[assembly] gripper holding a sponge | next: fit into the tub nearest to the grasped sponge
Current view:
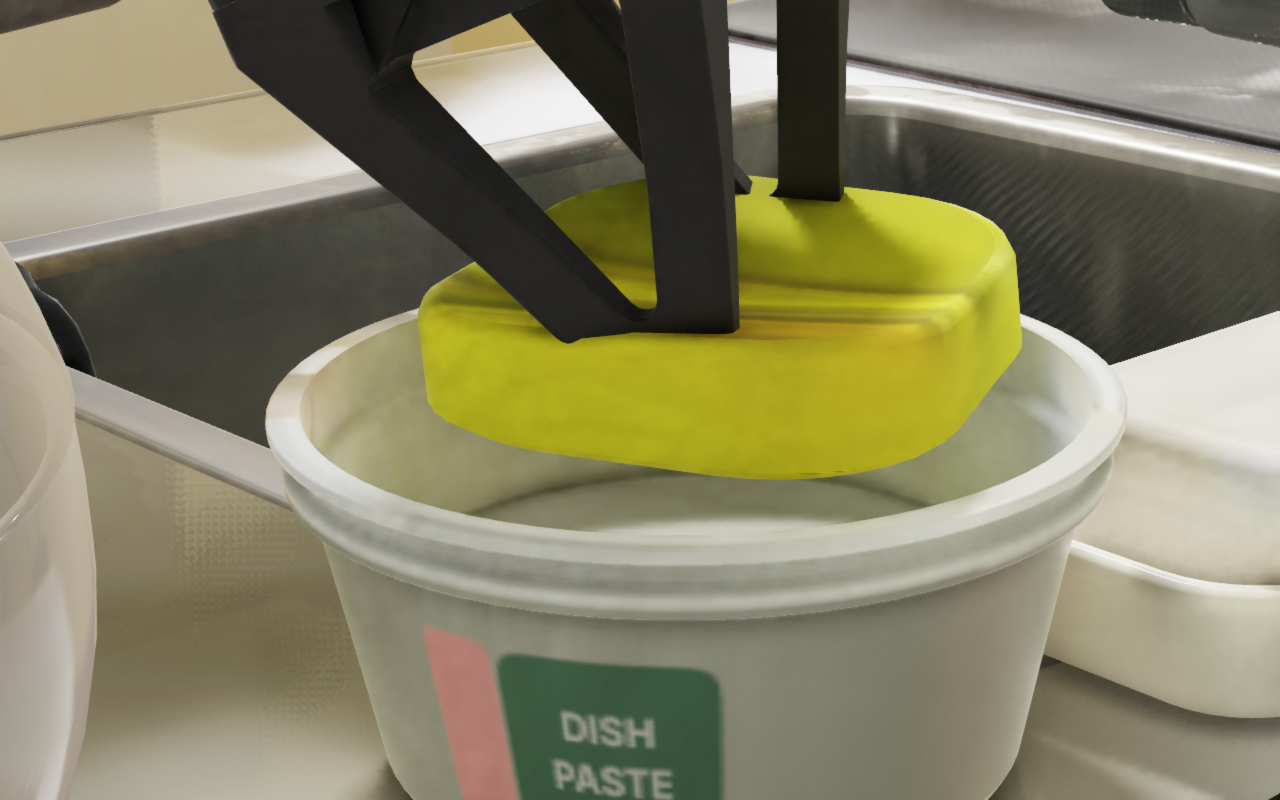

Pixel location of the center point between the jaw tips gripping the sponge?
(753, 340)
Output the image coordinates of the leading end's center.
(736, 379)
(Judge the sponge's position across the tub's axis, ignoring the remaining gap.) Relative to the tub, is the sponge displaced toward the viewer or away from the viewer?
Toward the viewer
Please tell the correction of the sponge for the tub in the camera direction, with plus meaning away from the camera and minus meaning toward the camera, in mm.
+1.1 mm
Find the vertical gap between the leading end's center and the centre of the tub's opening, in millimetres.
2.4
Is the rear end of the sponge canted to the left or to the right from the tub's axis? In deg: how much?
1.2 degrees left
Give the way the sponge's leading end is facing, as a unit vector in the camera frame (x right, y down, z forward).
[0.03, 0.94, 0.33]
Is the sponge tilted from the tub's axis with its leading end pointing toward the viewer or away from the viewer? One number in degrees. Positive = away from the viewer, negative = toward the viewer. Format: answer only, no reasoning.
0.6
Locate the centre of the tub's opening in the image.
(696, 392)
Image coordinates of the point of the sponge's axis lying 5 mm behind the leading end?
(736, 347)
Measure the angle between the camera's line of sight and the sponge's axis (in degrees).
71.4
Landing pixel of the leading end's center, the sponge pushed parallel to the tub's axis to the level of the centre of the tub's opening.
(736, 394)
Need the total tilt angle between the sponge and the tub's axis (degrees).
1.3
